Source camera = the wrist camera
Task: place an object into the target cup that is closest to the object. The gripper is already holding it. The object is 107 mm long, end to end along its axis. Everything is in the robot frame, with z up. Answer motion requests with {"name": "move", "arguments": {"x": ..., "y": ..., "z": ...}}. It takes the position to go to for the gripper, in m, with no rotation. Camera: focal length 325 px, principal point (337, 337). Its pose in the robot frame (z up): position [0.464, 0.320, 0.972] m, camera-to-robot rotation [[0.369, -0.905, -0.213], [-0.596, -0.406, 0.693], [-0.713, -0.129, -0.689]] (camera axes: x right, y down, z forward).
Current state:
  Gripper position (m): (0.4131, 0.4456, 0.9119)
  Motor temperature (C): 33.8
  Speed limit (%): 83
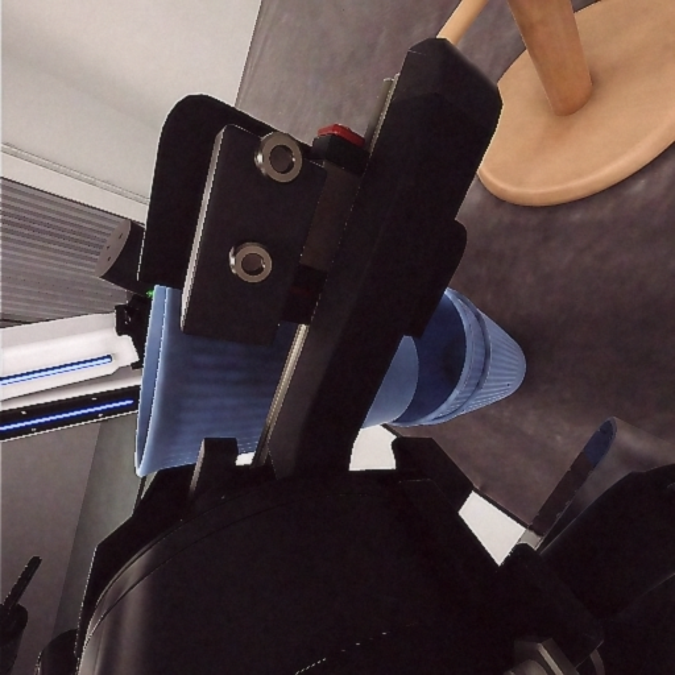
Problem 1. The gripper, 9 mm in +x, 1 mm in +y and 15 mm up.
{"name": "move", "arguments": {"x": 0.4221, "y": 0.4466, "z": 0.9269}}
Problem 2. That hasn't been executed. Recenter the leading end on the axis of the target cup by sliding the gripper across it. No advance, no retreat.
{"name": "move", "arguments": {"x": 0.4255, "y": 0.4477, "z": 0.9119}}
